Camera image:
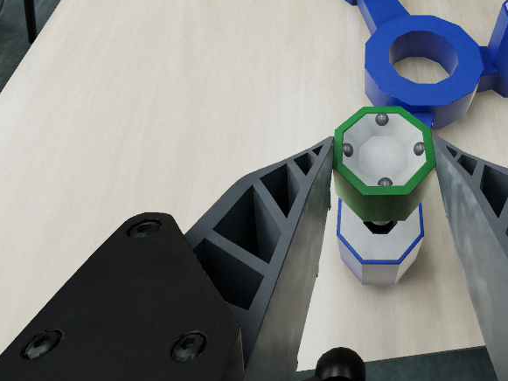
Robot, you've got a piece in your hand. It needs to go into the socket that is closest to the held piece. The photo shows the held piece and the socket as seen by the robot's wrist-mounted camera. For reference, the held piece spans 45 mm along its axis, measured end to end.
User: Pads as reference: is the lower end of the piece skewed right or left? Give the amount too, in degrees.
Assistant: 0°
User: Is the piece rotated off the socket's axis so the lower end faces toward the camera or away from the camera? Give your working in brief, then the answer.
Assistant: Lower end at [380, 212]
30 mm back along its center line: [382, 171]
If it were straight, that would be at [382, 180]
The difference has a component of 8.6 px away from the camera
At about 3.04 px/mm, that's 8.6 / 3.04 = 2.8 mm
Its rear end leans asin(2.8 / 30) = 5° that way, so its lower end points toward the camera
So: toward
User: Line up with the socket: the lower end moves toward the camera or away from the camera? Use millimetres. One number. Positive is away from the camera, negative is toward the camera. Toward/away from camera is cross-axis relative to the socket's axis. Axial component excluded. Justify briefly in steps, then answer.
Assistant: Lower end at [380, 212], socket at [380, 215]
Gap along the axis ≈ 19.5 mm
Pushed straight in, it lands at [379, 228]
Its miss has a component of 12.6 px toward the camera
Scale that way ≈ 2.54 px/mm
Offset = 12.6 / 2.54 = 5.0 mm
So: 5.0
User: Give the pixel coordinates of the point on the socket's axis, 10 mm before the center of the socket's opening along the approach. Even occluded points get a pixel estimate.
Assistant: [380, 207]
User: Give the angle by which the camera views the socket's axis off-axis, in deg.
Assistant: 18°
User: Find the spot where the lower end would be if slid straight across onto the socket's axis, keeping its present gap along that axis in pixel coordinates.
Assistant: [381, 198]
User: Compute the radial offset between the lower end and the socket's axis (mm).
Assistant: 5.0 mm
